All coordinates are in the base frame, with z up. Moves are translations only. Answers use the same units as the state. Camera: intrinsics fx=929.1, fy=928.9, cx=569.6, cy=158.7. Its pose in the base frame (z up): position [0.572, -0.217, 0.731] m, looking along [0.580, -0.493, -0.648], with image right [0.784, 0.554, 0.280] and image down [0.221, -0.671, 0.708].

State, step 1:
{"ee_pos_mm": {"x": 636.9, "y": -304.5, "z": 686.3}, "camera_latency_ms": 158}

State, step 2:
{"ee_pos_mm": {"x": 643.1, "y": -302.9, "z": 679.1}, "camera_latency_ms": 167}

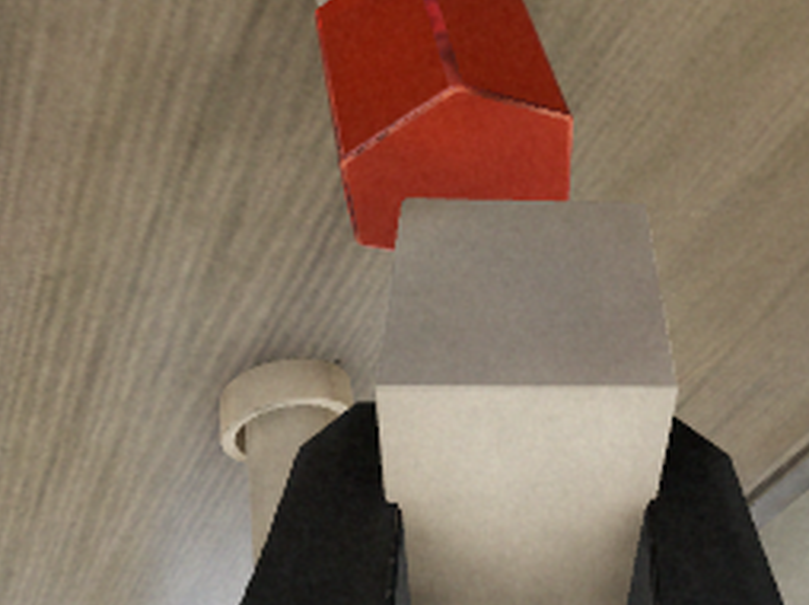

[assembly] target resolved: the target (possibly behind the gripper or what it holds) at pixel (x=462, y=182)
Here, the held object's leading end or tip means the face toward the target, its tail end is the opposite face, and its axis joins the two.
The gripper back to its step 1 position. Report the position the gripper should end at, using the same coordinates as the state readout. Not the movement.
{"x": 636.9, "y": -304.5, "z": 686.3}
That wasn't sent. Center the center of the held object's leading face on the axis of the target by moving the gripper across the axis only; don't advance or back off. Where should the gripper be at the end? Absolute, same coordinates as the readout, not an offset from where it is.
{"x": 644.5, "y": -304.8, "z": 679.1}
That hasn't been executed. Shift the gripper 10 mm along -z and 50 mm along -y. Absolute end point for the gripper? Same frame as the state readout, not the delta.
{"x": 643.1, "y": -352.9, "z": 669.1}
